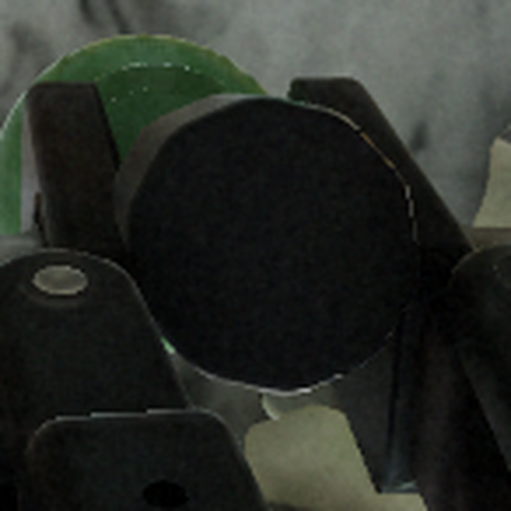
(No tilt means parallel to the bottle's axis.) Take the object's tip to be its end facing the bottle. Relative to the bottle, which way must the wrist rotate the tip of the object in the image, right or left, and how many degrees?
Right, 7 degrees

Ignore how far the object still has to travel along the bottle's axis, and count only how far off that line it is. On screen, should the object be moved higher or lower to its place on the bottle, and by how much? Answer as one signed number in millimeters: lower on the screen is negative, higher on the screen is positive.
+3.9 mm

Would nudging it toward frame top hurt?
No

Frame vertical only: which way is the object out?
Toward the bottom

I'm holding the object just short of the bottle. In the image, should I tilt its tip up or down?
Down

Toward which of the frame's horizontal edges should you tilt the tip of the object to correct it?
Toward the bottom edge

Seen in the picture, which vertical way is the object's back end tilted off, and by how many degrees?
Down, 5°

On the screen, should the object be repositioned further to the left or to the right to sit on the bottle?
It should be repositioned further to the left.

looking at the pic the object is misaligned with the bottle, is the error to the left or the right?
to the right
